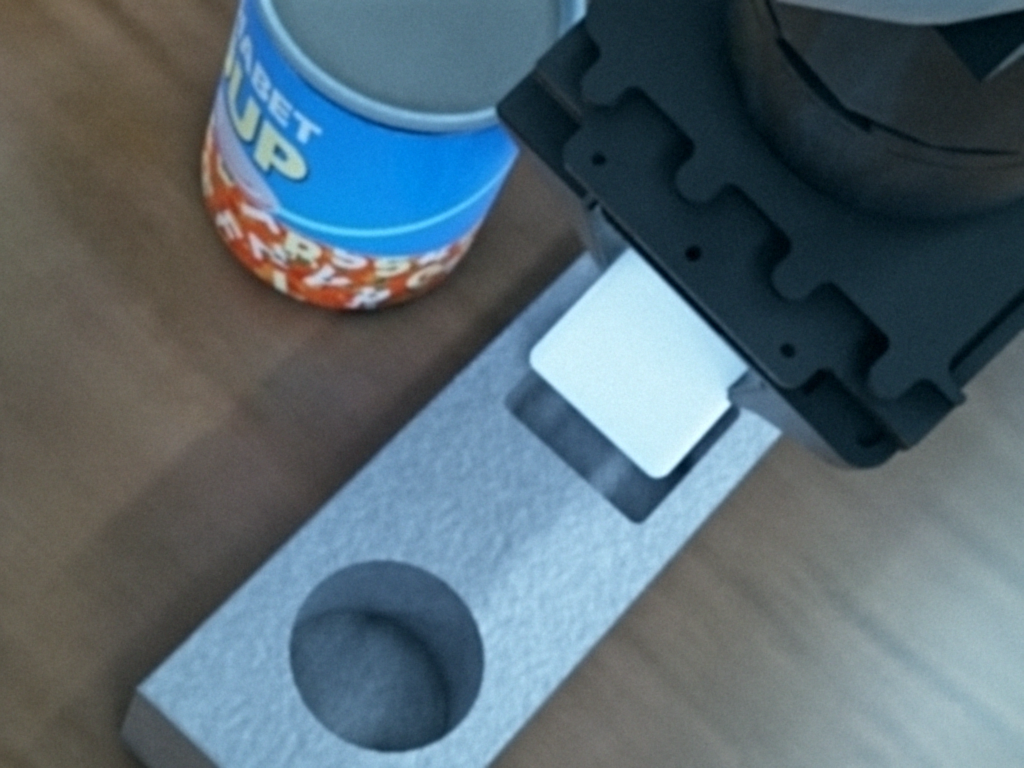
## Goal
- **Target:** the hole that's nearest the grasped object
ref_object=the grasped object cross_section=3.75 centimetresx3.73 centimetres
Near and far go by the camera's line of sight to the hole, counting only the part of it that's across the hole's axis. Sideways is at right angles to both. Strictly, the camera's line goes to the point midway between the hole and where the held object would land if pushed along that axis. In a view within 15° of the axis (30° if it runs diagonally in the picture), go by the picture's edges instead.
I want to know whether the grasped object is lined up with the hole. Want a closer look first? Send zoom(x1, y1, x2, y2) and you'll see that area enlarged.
zoom(350, 70, 870, 590)
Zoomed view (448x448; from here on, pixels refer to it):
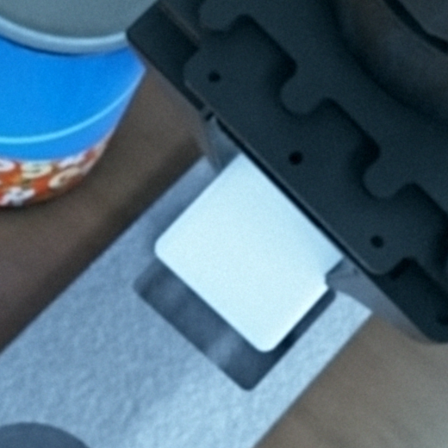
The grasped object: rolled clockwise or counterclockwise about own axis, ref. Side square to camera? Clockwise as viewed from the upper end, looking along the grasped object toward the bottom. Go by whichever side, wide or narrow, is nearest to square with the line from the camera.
Clockwise
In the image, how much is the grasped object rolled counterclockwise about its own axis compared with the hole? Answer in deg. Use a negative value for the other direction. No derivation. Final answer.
0
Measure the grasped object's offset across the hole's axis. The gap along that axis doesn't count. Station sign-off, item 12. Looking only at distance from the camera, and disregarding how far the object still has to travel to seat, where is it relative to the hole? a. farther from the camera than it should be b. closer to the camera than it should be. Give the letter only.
a
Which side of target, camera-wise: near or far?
Far.
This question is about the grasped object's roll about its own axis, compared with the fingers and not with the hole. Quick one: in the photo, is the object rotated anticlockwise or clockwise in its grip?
It's rotated anticlockwise in its grip.
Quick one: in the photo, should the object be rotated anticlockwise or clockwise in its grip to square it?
It should be rotated clockwise in its grip.
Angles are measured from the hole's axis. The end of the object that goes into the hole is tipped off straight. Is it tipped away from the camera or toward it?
away
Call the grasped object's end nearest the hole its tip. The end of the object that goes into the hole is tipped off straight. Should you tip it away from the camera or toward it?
toward
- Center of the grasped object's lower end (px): (253, 253)
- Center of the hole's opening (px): (236, 290)
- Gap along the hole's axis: 0.3 cm
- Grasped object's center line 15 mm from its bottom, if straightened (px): (274, 227)
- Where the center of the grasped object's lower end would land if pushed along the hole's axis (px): (249, 259)
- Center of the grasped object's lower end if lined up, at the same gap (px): (240, 284)
